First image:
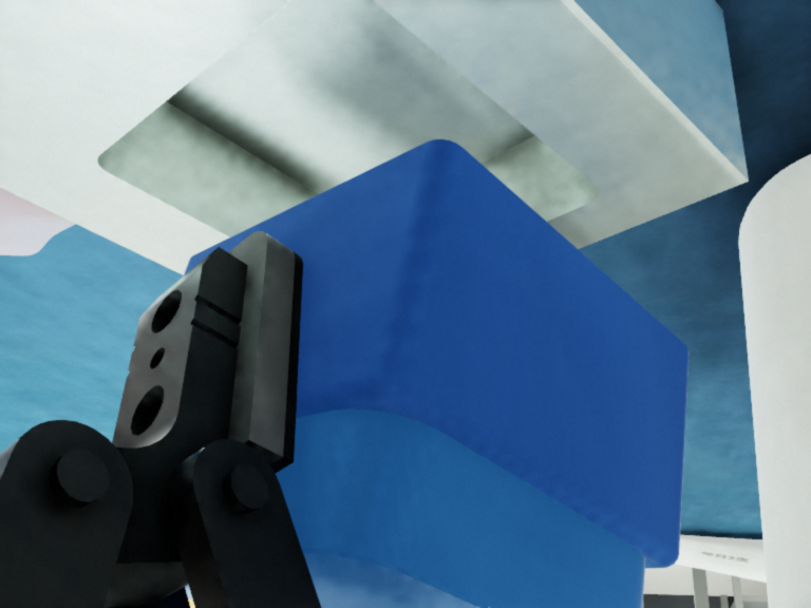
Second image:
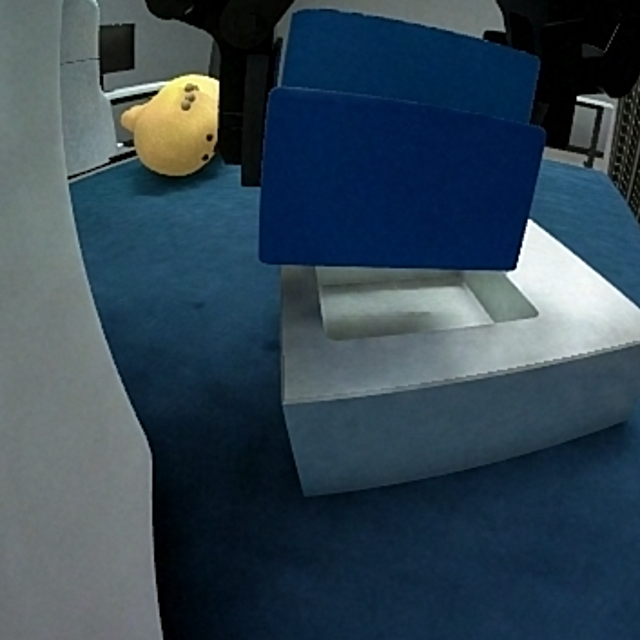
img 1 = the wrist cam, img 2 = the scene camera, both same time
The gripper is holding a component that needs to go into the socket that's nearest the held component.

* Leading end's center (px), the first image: (433, 304)
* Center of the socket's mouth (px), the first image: (347, 179)
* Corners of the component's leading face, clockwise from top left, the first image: (182, 259), (446, 130), (697, 352), (425, 406)
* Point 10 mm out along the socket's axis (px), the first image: (341, 224)
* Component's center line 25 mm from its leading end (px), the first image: (404, 436)
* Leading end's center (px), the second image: (373, 226)
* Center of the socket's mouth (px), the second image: (413, 272)
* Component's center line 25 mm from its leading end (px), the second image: (385, 143)
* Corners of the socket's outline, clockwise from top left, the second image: (312, 238), (465, 231), (543, 316), (326, 341)
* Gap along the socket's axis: 21.7 mm
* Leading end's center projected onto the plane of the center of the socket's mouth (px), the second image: (371, 288)
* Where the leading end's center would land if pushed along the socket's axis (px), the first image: (438, 203)
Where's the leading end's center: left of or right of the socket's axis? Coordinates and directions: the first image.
Right
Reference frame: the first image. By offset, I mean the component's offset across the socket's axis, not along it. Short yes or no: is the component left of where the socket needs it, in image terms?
No
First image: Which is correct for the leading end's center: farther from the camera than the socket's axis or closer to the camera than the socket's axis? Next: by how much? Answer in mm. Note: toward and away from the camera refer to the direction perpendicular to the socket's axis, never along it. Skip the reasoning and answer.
5.0 mm farther
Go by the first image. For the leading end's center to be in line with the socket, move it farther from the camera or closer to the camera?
Closer
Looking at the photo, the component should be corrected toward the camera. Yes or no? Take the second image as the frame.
No
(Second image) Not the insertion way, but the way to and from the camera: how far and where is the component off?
11.7 mm too close to the camera
